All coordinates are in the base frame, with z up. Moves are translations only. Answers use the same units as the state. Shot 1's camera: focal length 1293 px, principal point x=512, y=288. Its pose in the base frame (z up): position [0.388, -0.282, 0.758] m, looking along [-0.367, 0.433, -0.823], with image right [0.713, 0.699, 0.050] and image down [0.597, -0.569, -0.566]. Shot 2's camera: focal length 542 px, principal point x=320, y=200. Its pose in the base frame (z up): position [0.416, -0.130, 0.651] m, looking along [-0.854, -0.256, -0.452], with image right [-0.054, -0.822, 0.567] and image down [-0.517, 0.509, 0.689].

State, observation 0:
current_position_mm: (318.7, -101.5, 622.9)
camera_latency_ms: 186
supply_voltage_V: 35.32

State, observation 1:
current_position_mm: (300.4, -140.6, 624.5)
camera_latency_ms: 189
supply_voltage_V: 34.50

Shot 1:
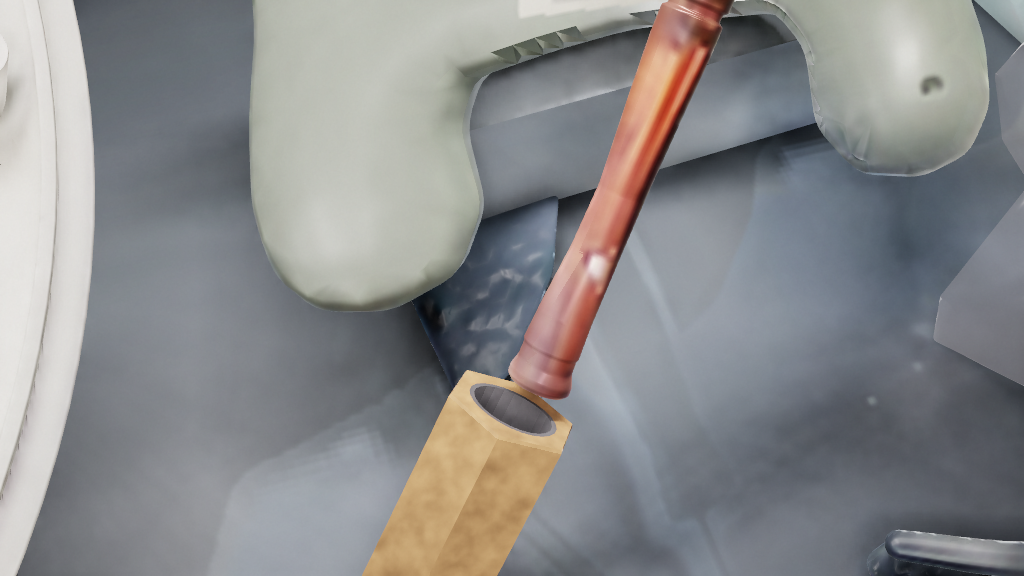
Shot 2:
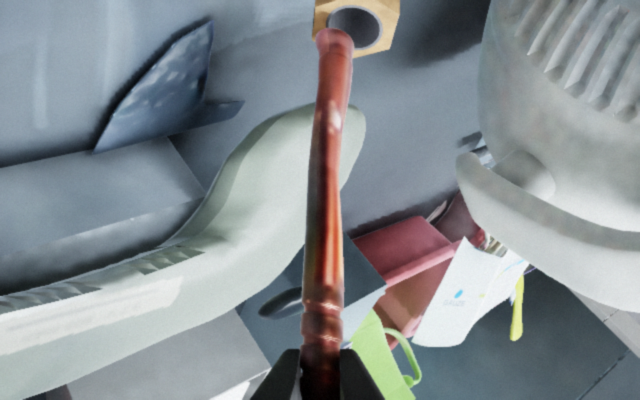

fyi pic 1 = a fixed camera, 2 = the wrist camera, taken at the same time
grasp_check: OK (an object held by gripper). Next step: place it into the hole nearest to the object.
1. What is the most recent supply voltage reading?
34.50 V
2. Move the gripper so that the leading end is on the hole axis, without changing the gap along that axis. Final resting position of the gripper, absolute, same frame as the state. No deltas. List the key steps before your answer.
Now at (300.4, -140.6, 624.5)
Move by (-0.1, -3.7, 3.0)
x: 300.4 - 0.1 = 300.3
y: -140.6 - 3.7 = -144.3
z: 624.5 + 3.0 = 627.5
So: (300.3, -144.3, 627.5)
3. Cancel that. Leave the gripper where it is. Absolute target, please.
(300.4, -140.6, 624.5)
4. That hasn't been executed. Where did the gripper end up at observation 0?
(318.7, -101.5, 622.9)
